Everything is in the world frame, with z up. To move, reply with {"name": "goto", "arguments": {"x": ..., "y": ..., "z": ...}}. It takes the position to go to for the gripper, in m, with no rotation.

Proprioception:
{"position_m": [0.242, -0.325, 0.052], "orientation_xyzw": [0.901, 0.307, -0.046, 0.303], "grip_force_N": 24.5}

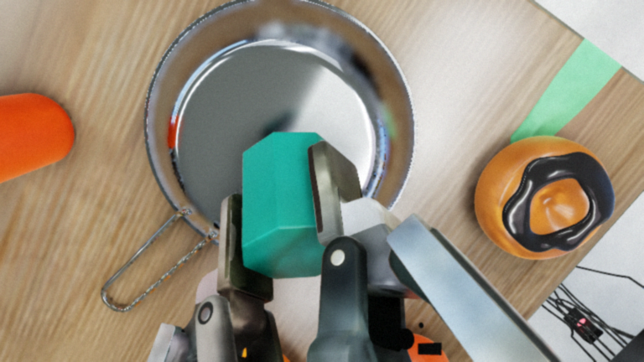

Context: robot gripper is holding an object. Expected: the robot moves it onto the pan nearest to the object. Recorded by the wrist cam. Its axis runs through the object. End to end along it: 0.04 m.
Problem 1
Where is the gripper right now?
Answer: [0.242, -0.325, 0.052]
